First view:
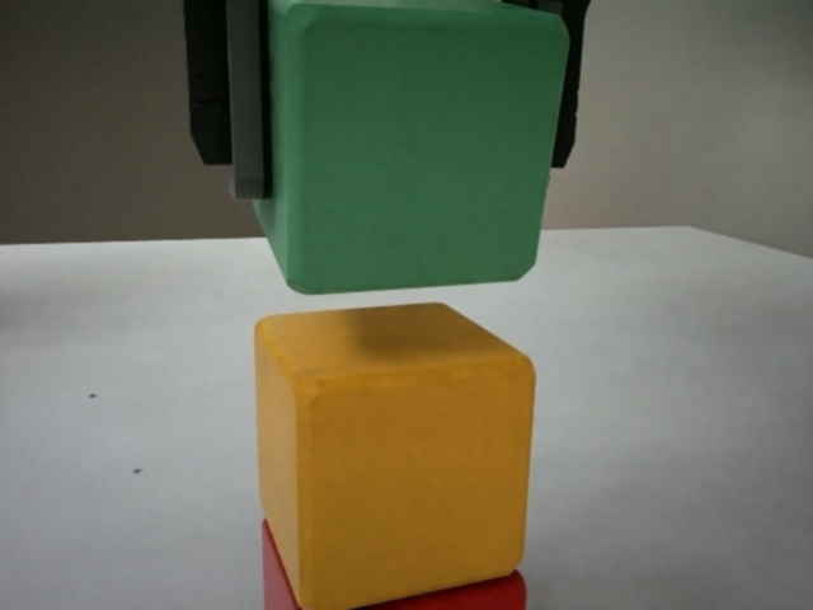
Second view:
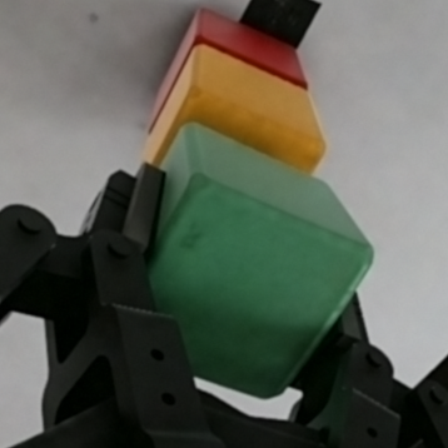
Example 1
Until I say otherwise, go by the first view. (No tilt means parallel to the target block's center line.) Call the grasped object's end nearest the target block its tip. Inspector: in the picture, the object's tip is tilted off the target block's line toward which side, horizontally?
Left

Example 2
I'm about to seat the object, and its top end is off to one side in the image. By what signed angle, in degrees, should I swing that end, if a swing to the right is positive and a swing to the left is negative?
-2.5°

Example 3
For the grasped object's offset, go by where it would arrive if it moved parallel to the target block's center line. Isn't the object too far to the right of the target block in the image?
No

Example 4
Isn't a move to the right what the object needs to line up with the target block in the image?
Yes

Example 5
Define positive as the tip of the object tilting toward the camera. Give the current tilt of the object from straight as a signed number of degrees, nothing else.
-10.4

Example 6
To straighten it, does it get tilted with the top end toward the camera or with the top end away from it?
Top away

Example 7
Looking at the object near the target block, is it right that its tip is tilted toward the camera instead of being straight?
No

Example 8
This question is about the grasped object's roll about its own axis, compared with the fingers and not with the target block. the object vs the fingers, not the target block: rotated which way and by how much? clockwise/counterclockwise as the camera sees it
counterclockwise, 2.3°

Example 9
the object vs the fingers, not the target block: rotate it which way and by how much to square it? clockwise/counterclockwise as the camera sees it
clockwise, 2.3°

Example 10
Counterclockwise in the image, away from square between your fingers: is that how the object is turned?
Yes

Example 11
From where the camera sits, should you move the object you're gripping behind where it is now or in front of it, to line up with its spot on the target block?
In front

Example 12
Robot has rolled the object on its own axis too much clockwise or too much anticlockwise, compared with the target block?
clockwise

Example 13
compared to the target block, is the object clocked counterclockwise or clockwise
clockwise
